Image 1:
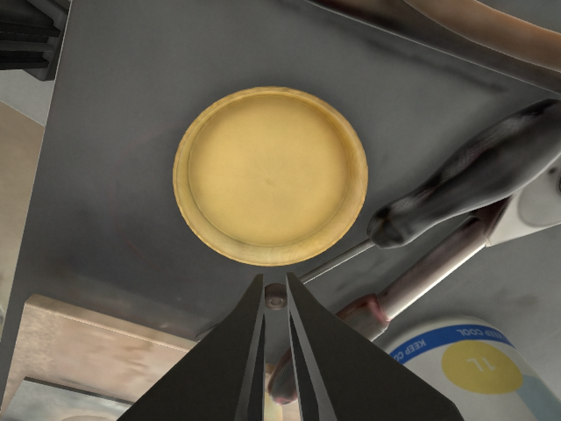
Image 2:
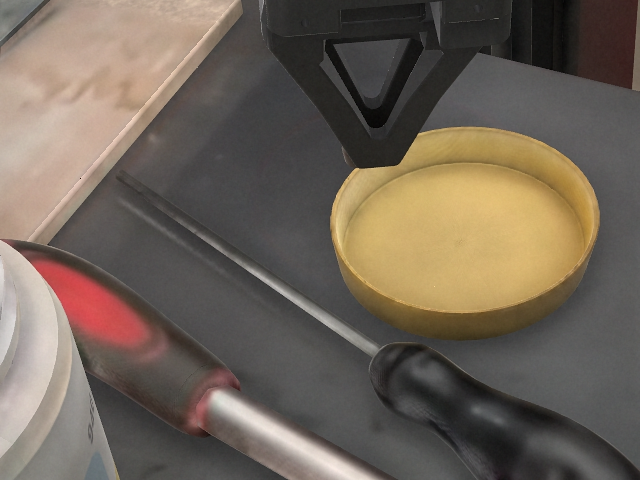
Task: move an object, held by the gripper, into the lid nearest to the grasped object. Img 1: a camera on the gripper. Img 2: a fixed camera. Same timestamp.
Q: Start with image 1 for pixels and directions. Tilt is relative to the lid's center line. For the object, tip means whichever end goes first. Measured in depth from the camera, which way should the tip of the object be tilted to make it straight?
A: Away from the camera

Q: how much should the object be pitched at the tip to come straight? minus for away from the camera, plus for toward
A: -8°

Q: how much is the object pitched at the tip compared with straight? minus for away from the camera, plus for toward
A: +8°

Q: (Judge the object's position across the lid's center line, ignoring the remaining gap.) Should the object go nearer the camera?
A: Yes

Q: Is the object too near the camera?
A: No

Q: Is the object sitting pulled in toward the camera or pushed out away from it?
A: Pushed out away from the camera, 32 mm.
